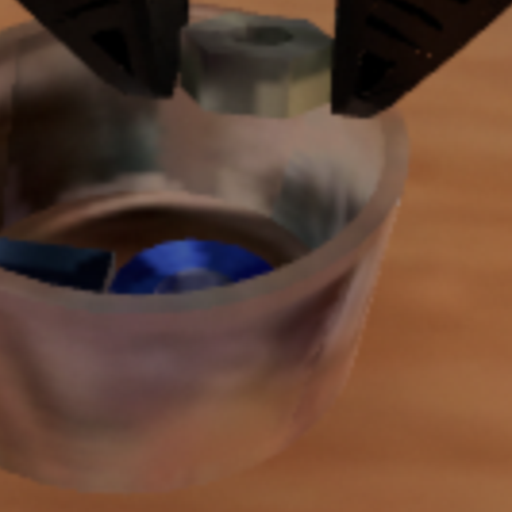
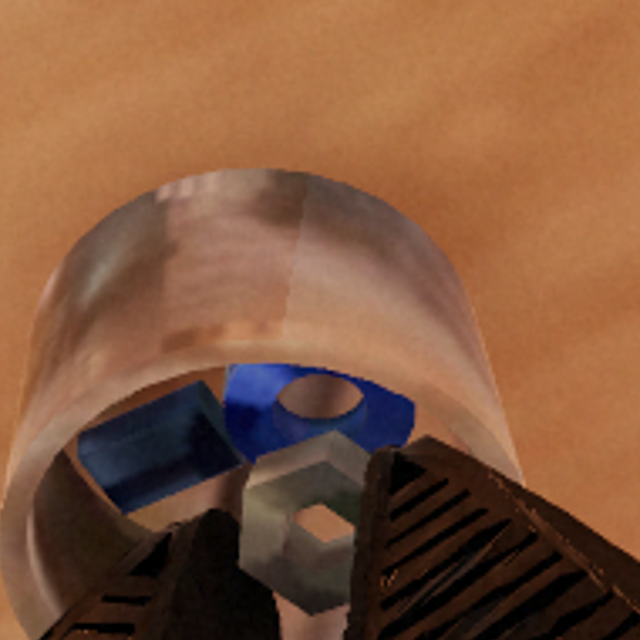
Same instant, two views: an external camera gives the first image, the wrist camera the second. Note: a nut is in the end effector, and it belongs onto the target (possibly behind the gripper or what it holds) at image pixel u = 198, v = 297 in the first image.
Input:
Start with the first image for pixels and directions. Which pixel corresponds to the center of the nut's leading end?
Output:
(256, 93)
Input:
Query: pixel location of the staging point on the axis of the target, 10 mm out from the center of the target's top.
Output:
(200, 210)
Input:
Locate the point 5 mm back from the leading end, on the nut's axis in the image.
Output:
(259, 35)
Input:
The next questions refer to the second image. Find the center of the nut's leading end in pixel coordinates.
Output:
(328, 507)
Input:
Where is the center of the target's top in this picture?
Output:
(319, 413)
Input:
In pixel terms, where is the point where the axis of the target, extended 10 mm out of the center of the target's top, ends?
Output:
(318, 493)
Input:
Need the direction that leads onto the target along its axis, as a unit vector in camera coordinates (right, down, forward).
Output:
[0.02, -0.68, 0.74]
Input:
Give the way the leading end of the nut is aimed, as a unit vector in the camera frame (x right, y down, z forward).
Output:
[0.17, -0.48, 0.86]
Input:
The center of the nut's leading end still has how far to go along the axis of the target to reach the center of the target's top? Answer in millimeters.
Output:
18.9 mm
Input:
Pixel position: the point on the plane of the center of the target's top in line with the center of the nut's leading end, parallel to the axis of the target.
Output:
(329, 351)
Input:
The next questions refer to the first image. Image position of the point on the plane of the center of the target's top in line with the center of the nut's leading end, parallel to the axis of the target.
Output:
(248, 264)
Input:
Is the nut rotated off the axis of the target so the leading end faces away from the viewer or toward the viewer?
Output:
Toward
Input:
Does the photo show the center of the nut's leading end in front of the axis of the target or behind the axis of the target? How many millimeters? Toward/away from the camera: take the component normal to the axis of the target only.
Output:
Behind, 4.7 mm
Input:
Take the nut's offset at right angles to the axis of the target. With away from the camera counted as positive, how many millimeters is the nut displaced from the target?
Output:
4.7 mm
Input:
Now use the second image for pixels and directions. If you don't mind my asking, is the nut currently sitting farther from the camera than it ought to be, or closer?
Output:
closer
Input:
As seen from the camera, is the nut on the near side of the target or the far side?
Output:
near
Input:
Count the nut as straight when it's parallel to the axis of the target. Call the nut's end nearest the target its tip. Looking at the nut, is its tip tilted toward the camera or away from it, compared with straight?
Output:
away
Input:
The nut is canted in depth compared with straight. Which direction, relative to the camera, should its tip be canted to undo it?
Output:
Toward the camera
